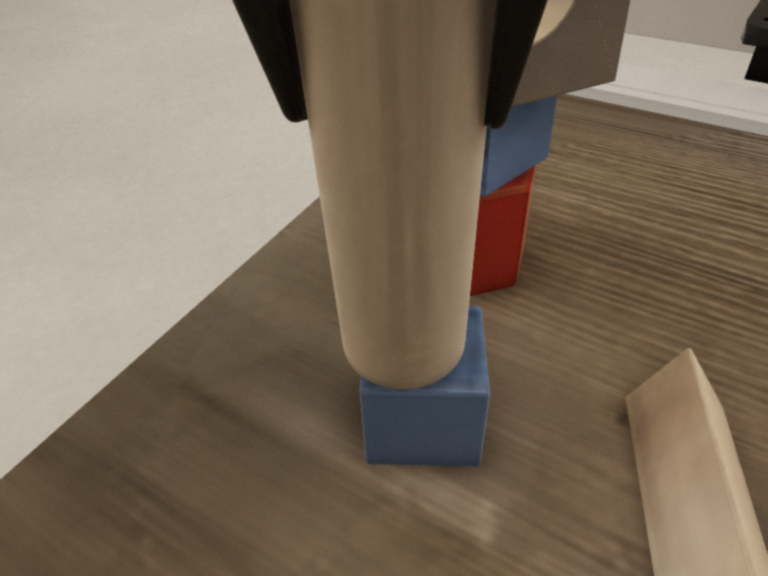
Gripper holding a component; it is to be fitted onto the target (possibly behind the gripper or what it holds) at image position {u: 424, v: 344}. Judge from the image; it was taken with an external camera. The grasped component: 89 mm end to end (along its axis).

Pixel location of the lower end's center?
(403, 336)
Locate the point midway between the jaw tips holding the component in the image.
(402, 122)
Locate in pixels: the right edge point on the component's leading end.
(465, 337)
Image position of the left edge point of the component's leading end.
(342, 336)
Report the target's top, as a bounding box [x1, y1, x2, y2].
[358, 302, 491, 393]
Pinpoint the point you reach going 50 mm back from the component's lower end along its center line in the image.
(398, 168)
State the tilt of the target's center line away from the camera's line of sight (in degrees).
43 degrees
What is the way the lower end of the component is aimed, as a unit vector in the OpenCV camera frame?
[0.04, 0.65, 0.75]
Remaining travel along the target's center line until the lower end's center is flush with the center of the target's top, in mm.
1.9 mm
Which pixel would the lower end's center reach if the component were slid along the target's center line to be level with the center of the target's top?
(403, 342)
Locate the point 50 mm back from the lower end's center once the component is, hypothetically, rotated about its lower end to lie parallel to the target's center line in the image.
(400, 148)
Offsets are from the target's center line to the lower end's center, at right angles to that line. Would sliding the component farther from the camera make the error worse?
Yes
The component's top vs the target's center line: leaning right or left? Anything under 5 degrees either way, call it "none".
none
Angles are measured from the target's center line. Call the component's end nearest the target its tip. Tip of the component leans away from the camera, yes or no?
Yes
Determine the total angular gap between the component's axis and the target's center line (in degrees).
7 degrees
